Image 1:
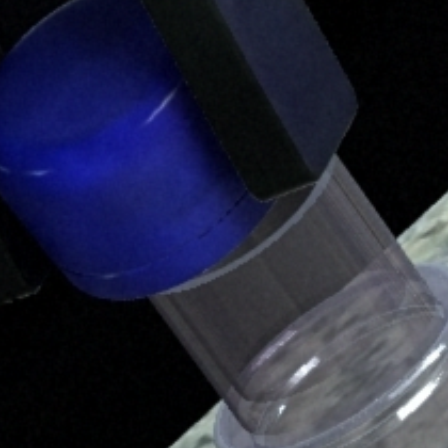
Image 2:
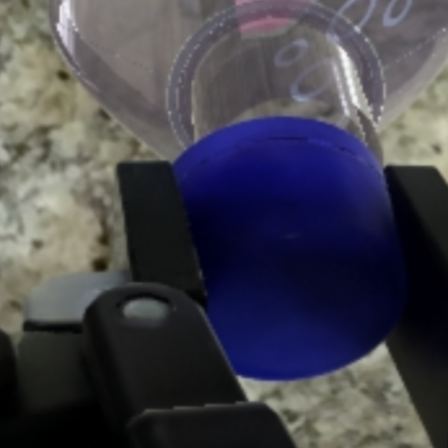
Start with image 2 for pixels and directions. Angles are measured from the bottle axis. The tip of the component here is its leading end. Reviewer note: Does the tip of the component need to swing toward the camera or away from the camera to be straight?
The tip needs to swing 15° away from the camera.
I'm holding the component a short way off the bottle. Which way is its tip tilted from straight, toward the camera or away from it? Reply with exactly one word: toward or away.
toward
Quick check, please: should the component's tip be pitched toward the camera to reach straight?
No
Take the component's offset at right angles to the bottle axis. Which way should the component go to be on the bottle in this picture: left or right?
right
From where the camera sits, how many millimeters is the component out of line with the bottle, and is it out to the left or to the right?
3.3 mm, to the left
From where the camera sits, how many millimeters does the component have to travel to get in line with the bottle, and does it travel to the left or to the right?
3.3 mm, to the right
